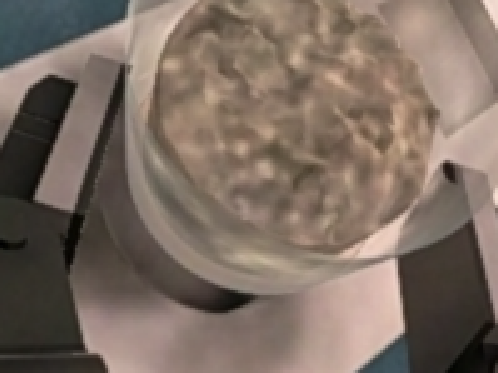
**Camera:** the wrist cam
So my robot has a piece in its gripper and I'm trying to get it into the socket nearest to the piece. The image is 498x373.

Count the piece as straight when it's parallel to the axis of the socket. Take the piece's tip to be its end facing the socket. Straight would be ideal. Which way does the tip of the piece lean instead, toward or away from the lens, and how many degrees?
Away from the lens, 8°
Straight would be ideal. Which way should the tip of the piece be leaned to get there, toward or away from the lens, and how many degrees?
Toward the lens, 8°
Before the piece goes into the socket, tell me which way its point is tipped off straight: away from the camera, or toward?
Away
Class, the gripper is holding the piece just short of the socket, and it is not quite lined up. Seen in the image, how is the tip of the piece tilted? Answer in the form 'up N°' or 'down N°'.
down 16°
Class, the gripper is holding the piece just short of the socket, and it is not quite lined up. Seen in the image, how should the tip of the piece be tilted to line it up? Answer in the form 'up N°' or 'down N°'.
up 16°
